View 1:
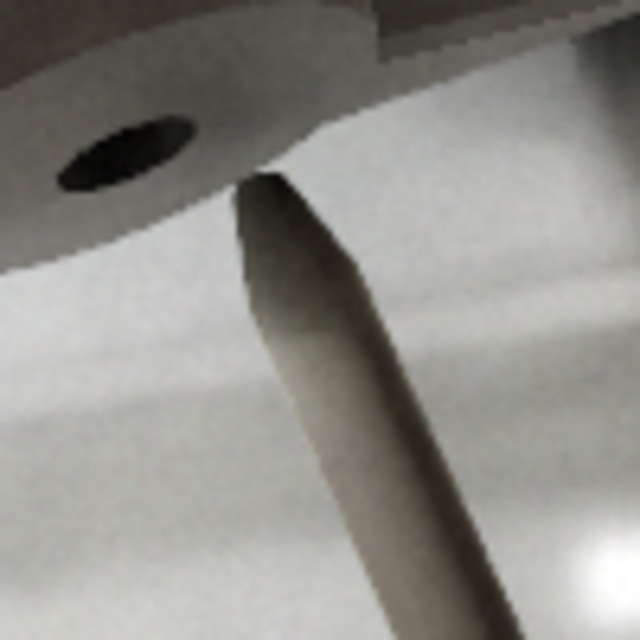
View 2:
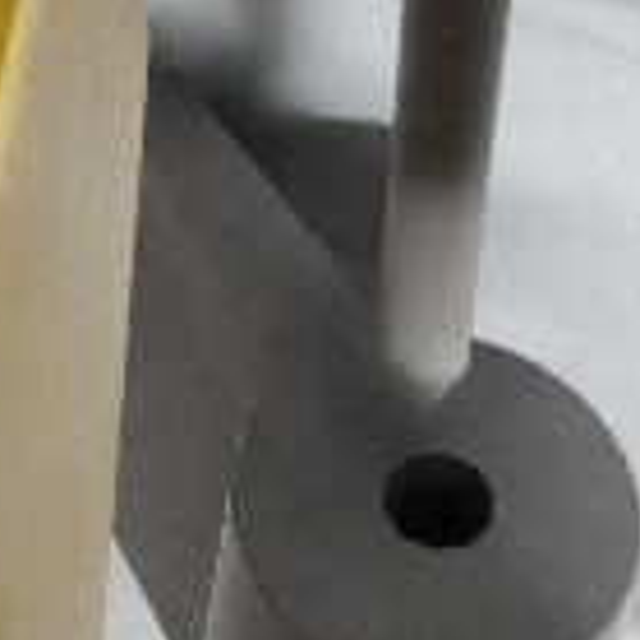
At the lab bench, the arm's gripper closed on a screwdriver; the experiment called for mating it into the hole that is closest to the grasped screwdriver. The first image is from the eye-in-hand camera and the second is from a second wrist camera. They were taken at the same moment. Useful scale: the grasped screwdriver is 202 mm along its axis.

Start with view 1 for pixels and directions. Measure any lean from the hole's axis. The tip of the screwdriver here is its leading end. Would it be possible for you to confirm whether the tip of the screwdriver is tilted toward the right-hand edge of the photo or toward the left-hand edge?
It is tilted toward the right-hand edge.
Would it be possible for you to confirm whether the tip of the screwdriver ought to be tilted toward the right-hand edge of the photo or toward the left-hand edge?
It ought to be tilted toward the left-hand edge.
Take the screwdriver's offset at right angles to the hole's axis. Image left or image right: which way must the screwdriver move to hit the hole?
Image left
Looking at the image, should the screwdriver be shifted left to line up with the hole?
Yes
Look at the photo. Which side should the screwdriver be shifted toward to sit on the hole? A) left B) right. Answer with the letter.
A
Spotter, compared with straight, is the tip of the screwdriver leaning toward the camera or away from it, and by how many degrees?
Away from the camera, 15°
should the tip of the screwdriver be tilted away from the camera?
no
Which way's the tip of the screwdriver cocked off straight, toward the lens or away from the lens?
Away
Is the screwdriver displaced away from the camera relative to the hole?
Yes
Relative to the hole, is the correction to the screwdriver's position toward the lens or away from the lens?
Toward the lens
